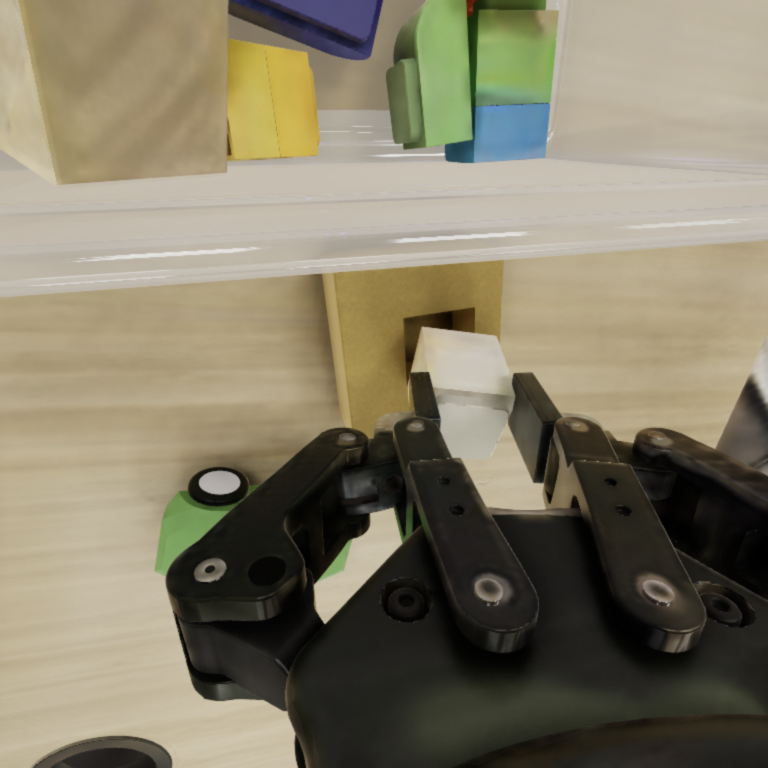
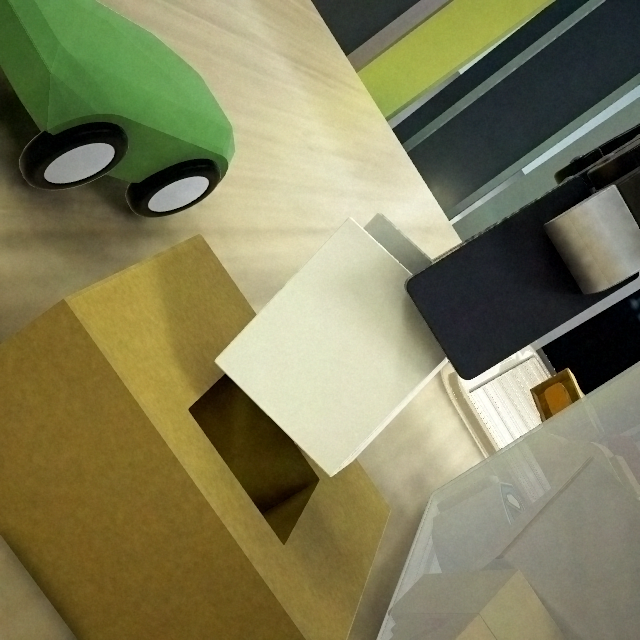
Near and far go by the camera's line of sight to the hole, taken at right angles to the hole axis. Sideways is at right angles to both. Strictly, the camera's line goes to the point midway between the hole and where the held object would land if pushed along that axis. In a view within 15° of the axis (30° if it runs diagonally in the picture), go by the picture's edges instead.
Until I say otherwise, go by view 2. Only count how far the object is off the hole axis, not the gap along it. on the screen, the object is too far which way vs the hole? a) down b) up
b
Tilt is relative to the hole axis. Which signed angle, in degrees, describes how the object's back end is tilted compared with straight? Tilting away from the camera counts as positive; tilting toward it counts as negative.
+13°
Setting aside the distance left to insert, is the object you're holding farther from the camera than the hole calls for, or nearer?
Nearer
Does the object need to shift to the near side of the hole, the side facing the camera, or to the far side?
far
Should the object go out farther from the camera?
Yes
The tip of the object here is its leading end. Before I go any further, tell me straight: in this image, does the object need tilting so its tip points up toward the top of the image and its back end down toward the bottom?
Yes
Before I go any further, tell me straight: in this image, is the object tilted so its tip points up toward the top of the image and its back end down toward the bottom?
No
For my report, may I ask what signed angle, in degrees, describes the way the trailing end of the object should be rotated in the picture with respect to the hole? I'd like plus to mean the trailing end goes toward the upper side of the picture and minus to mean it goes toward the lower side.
-15°
